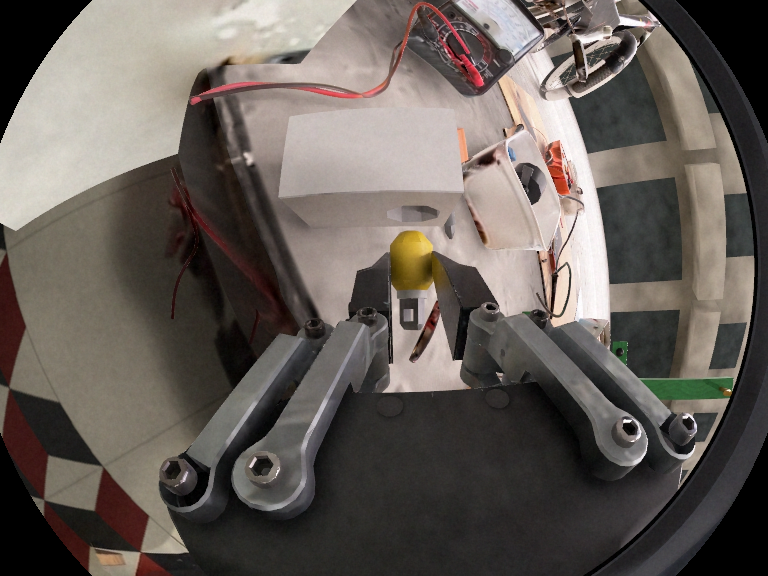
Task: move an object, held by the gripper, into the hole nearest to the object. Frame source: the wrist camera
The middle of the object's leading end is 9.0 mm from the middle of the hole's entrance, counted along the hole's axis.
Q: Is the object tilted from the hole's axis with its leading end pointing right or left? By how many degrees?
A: 0°

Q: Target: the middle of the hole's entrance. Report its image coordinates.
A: (413, 214)

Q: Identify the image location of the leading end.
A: (410, 233)

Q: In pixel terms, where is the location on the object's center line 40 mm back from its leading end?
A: (411, 316)

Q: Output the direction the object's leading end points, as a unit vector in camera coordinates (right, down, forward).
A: [-0.01, -1.00, 0.07]

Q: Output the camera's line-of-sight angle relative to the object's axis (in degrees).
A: 75°

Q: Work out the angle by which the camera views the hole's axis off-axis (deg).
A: 72°

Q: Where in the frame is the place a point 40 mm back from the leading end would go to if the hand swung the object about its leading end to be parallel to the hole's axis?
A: (411, 316)

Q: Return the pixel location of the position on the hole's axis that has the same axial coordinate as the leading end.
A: (413, 232)

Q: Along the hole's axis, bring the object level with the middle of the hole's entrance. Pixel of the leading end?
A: (410, 215)
